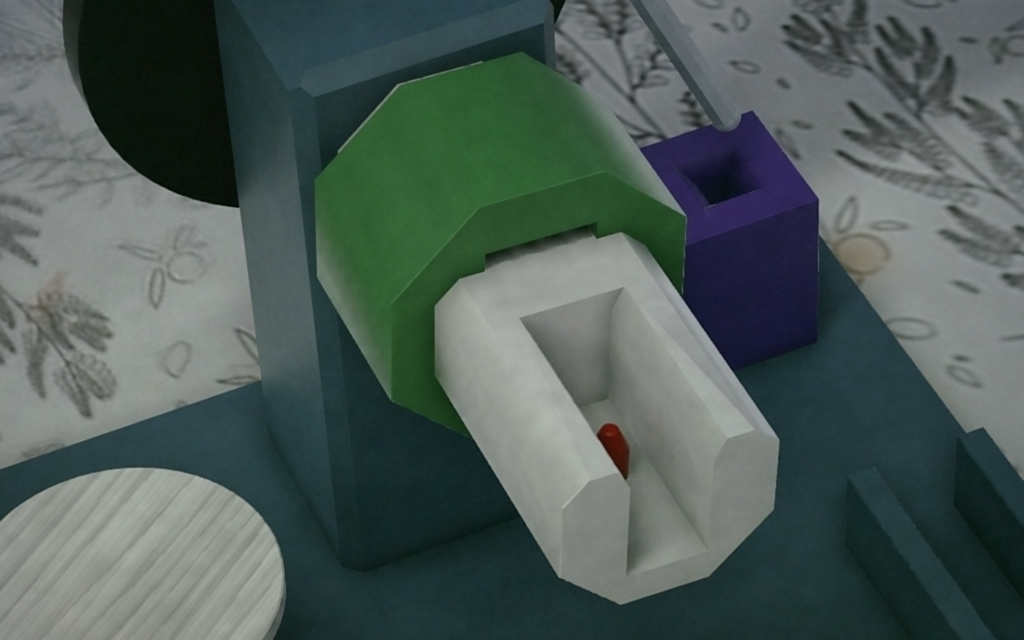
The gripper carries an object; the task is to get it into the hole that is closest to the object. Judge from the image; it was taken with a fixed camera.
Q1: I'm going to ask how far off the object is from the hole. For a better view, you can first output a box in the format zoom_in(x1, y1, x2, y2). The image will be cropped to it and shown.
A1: zoom_in(520, 0, 820, 300)
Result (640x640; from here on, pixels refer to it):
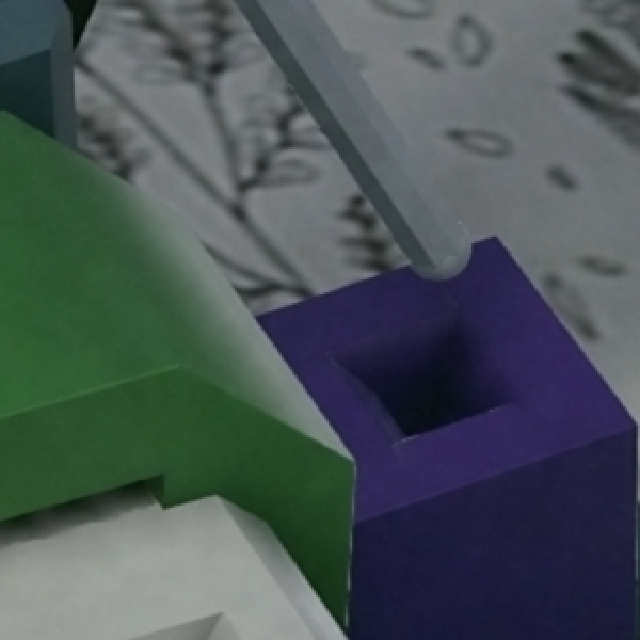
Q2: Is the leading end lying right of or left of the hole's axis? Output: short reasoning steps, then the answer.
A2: Leading end at (450, 265), hole at (425, 375)
Gap along the axis ≈ 12.3 mm
Pushed straight in, it lands at (451, 378)
Its miss has a component of 26.0 px right
Scale that way ≈ 12.31 px/mm
Offset = 26.0 / 12.31 = 2.1 mm
Answer: Right
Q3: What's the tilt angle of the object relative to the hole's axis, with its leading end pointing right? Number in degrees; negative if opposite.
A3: +22
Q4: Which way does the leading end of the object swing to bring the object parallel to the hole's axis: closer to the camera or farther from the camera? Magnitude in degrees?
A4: Closer, 10°
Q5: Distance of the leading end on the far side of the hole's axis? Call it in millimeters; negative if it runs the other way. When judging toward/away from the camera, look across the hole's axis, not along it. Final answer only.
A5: -0.3
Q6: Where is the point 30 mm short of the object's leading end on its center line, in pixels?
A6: (304, 49)
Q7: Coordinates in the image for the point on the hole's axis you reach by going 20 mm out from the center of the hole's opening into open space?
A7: (423, 191)
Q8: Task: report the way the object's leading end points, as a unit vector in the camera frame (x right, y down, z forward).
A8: [0.42, 0.53, 0.74]
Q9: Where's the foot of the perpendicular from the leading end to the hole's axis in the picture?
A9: (423, 263)
